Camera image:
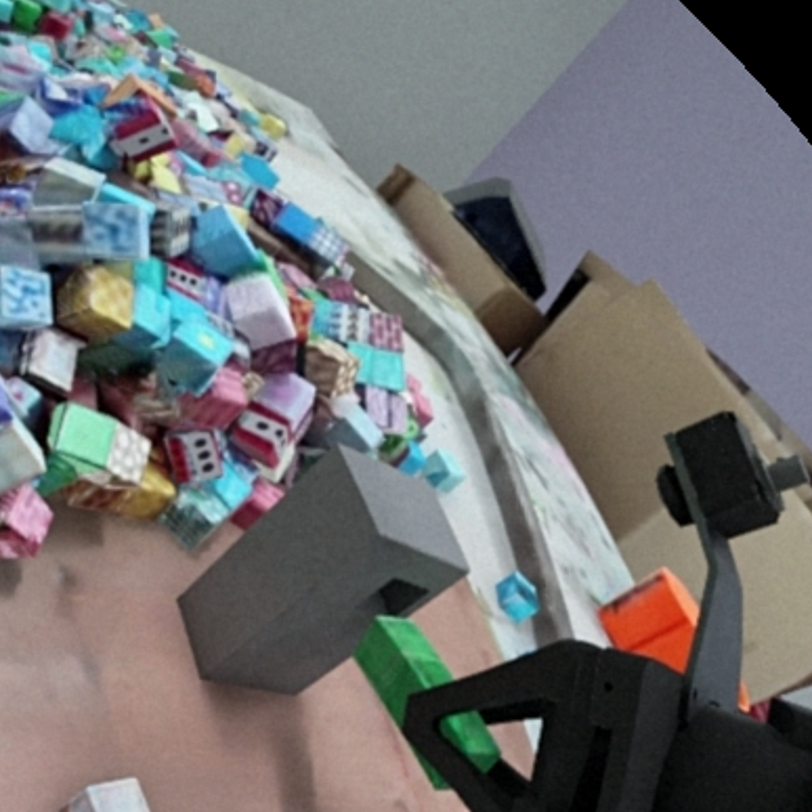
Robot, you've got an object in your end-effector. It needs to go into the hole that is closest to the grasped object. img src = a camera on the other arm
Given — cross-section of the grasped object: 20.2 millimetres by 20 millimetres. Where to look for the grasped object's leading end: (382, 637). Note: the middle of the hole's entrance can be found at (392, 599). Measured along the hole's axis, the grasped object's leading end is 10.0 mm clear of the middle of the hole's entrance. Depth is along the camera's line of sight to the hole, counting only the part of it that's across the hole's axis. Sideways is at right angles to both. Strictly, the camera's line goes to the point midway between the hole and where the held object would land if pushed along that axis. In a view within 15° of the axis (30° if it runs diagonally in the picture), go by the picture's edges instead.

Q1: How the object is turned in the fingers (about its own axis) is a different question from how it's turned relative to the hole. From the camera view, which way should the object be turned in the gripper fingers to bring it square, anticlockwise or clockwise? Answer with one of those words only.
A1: clockwise

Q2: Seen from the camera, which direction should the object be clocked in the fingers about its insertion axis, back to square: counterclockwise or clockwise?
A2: clockwise

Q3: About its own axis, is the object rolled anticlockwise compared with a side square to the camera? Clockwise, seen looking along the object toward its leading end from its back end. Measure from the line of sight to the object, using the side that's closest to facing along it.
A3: yes

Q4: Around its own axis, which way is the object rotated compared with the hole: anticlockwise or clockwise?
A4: anticlockwise

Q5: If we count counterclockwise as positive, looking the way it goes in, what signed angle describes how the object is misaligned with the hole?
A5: 7°

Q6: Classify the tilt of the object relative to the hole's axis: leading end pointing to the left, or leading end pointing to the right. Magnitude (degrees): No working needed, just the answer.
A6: 14° left

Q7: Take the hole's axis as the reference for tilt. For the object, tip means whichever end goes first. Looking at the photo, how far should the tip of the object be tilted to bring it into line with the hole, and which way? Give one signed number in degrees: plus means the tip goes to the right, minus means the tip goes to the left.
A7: 14°

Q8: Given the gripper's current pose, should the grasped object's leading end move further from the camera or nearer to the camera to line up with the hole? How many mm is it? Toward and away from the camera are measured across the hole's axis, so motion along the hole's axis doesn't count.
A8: 5.2 mm nearer

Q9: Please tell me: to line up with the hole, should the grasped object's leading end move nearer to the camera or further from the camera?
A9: nearer

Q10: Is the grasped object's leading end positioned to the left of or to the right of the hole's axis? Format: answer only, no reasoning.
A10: left

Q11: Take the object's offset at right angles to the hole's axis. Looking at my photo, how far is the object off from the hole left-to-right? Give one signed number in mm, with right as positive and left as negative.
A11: -8.8 mm

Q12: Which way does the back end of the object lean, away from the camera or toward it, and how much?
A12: Toward the camera, 7 degrees.

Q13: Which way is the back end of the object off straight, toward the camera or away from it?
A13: Toward the camera, by 7°.

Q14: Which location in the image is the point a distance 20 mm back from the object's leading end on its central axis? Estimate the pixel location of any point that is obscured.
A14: (410, 679)

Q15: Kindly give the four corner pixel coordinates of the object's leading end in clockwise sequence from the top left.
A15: (376, 614), (413, 619), (387, 658), (350, 655)

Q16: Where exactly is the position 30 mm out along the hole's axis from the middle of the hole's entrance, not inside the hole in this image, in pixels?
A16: (420, 675)

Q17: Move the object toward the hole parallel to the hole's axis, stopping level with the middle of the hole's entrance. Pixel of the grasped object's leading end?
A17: (373, 613)
